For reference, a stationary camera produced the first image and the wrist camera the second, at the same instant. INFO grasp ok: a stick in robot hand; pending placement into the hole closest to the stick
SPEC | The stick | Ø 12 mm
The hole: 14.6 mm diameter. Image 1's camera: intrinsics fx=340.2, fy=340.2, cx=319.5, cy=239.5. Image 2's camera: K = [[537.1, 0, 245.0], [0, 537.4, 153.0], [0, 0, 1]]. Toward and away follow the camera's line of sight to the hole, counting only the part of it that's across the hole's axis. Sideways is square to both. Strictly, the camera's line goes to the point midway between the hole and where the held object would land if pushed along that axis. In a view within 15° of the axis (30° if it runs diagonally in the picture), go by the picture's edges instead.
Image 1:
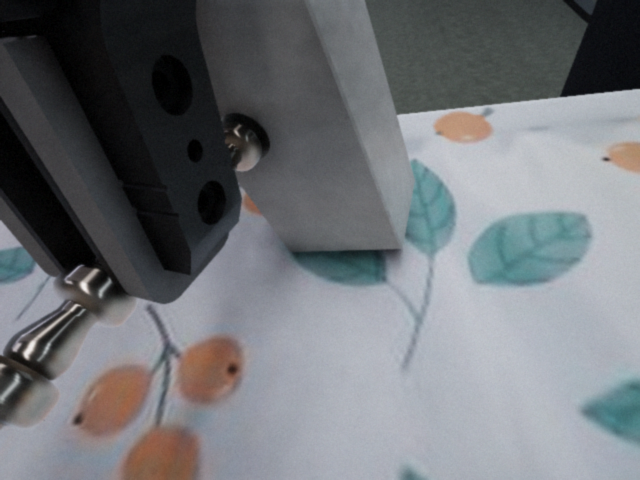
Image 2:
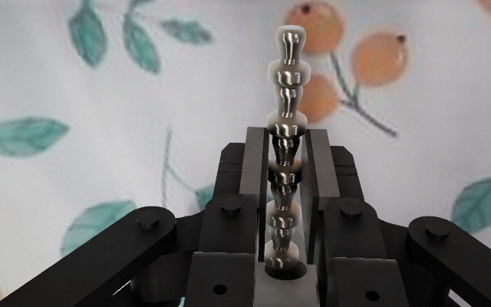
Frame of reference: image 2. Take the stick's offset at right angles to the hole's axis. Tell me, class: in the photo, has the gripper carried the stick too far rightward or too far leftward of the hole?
It has carried it too far leftward.

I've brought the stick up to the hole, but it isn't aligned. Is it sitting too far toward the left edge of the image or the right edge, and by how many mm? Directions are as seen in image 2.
The left edge, 1.9 mm

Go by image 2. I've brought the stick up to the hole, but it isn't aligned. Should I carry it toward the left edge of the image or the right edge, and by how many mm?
The right edge, 1.9 mm

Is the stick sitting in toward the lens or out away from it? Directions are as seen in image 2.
in

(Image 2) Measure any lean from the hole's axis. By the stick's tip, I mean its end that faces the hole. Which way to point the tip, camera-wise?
Toward the camera.

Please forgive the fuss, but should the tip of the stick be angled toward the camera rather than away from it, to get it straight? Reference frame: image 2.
Yes
